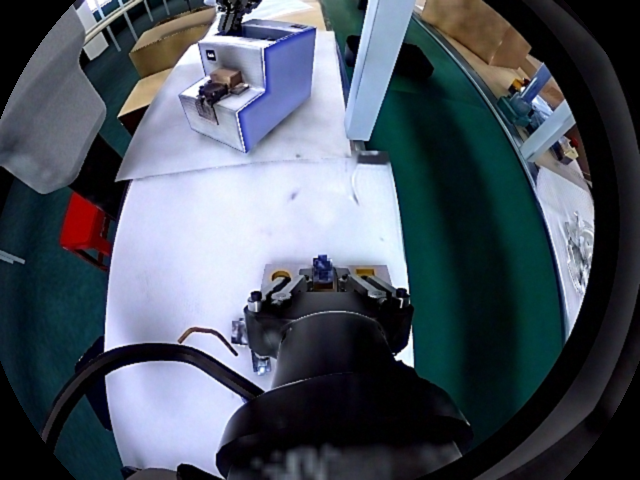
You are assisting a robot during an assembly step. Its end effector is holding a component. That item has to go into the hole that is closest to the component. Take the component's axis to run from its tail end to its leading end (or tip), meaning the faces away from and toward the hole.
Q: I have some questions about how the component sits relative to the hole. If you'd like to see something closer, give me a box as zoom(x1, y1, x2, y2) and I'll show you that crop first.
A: zoom(280, 230, 380, 330)
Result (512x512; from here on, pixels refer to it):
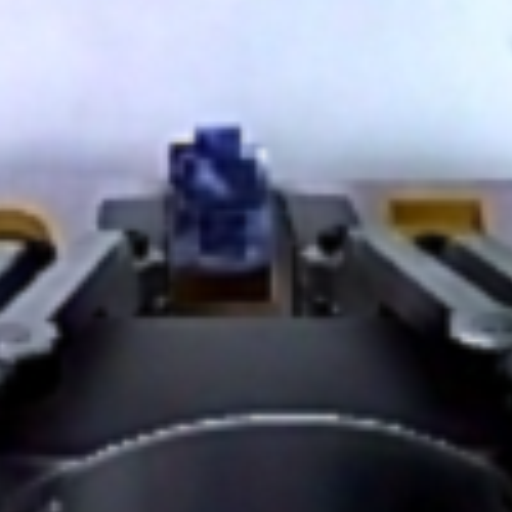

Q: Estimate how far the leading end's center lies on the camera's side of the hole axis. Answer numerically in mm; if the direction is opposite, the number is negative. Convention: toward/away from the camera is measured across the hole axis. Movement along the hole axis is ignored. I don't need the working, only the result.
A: +5

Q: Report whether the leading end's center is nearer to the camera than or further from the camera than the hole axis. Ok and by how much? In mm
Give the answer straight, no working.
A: nearer, 5 mm
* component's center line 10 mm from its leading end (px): (220, 189)
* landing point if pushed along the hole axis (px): (215, 266)
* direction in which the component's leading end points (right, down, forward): [-0.03, 0.75, 0.66]
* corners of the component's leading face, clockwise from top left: (169, 174), (262, 174), (270, 275), (169, 275)
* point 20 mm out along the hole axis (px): (229, 183)
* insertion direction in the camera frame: [-0.03, 0.75, 0.66]
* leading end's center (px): (218, 223)
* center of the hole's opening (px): (225, 248)
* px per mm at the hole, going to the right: 4.8

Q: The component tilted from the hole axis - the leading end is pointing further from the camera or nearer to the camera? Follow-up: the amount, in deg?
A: 0°

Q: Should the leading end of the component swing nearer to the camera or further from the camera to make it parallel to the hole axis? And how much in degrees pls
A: 0°

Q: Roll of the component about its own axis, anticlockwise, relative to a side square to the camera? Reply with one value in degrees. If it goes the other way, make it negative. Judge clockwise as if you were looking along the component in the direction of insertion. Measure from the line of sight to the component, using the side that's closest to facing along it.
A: +5
